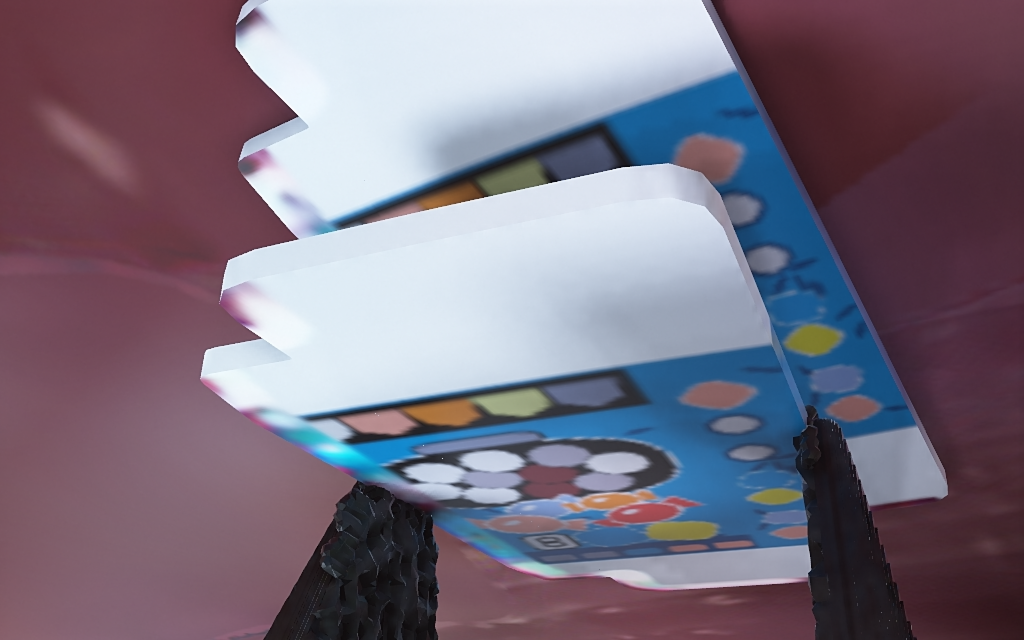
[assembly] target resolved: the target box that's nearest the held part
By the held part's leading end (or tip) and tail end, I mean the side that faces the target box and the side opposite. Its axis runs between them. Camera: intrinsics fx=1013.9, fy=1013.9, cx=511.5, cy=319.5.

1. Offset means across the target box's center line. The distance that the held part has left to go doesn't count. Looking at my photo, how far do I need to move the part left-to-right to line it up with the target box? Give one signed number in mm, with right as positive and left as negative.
+4.3 mm

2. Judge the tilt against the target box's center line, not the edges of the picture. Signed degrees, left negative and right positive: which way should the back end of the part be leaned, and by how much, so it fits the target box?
-3°

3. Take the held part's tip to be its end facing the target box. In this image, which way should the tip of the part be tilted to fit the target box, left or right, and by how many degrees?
Right, 3 degrees

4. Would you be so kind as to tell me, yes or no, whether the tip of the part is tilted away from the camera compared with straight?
No

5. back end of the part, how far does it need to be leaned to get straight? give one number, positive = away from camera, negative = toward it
-9°

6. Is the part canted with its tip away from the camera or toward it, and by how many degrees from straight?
Tip toward the camera, 9°

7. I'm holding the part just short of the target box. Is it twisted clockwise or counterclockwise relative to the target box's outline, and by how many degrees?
Clockwise, 9 degrees.

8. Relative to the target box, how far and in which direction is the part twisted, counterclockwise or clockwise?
It's twisted 9° clockwise.

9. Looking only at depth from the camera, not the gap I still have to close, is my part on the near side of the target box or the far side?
It's on the far side.
